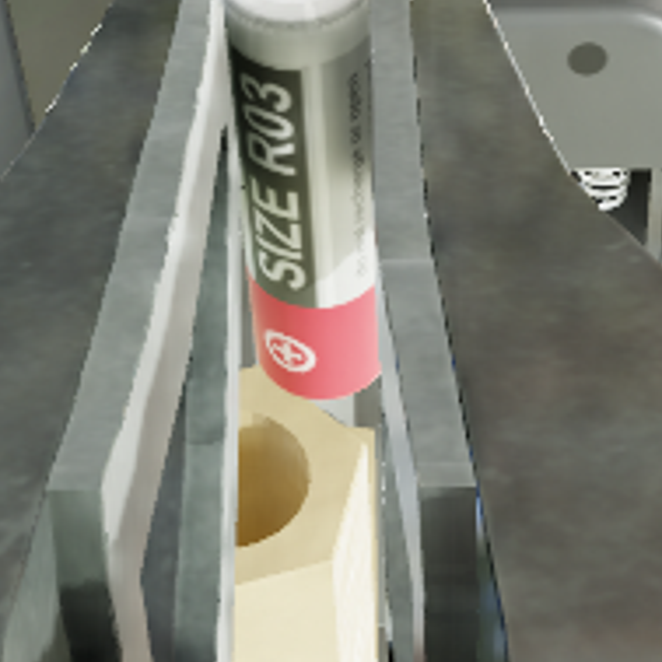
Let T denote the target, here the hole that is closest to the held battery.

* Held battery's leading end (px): (324,356)
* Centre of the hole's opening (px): (226,477)
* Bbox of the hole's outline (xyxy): [143, 409, 309, 548]
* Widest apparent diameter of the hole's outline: 167 px
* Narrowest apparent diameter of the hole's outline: 138 px
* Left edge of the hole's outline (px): (143,485)
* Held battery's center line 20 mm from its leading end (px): (312,197)
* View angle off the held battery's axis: 34°
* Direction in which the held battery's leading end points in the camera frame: [0.09, 0.54, 0.84]
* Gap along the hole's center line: 16 mm
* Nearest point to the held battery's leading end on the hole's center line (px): (212,360)
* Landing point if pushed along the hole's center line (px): (331,474)

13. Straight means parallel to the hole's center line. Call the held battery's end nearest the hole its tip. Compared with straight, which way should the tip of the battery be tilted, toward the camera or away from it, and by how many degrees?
Toward the camera, 2°

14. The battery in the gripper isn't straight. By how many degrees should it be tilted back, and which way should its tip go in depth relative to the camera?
2°, tip toward the camera

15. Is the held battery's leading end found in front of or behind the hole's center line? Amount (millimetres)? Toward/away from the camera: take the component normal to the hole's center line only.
1 mm in front

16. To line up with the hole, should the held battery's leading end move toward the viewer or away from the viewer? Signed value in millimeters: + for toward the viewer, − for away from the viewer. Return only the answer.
-1

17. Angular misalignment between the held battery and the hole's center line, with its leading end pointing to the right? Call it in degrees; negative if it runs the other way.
0

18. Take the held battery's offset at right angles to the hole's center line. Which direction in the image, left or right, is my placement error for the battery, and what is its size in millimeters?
Right, 9 mm

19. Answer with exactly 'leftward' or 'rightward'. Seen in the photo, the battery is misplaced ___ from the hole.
rightward
